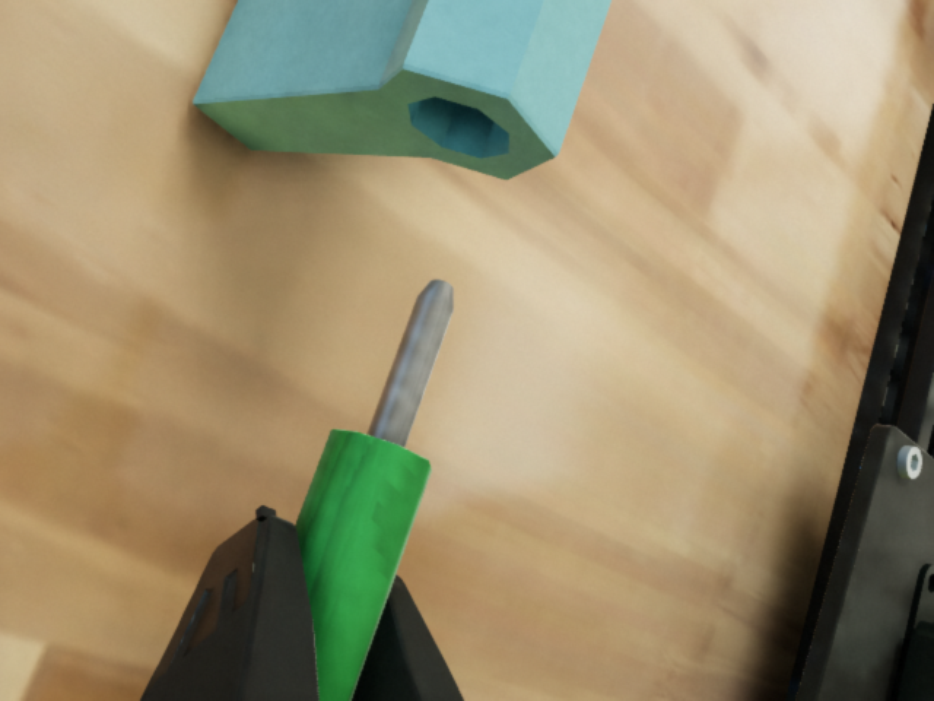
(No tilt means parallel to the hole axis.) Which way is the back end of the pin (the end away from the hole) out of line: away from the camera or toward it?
Toward it
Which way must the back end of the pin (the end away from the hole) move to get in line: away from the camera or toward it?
Away from the camera
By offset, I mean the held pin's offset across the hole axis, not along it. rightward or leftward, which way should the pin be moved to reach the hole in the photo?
leftward
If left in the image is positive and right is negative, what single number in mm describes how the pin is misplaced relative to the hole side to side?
-5.0 mm
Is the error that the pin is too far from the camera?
Yes
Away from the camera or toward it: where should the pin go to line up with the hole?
Toward it
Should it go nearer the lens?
Yes
